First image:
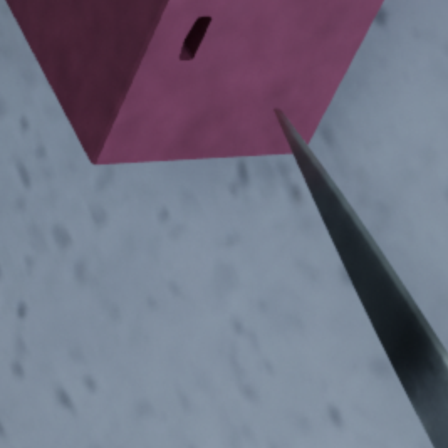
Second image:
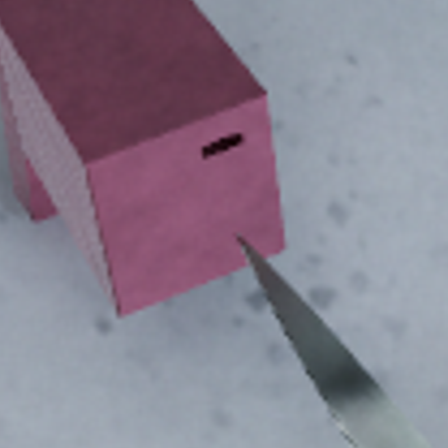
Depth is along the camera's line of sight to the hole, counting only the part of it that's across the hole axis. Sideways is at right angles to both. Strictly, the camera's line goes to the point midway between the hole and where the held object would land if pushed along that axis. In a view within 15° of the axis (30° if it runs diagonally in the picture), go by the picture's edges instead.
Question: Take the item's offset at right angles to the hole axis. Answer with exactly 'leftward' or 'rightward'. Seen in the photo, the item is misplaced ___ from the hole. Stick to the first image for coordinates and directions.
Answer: rightward
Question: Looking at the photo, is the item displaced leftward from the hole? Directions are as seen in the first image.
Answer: No
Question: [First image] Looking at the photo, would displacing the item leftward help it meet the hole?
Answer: Yes
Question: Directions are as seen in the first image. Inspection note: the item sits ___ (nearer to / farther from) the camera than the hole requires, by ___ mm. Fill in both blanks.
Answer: Farther from, 7 mm
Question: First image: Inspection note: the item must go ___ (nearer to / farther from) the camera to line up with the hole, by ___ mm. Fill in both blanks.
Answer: Nearer to, 7 mm
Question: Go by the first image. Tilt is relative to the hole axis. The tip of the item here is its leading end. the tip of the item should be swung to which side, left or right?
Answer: left
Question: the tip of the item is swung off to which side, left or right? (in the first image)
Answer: right
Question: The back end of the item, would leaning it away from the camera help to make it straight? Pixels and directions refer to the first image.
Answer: Yes
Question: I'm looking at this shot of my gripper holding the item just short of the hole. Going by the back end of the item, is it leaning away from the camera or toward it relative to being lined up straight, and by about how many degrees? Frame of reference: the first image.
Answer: Toward the camera, 3°
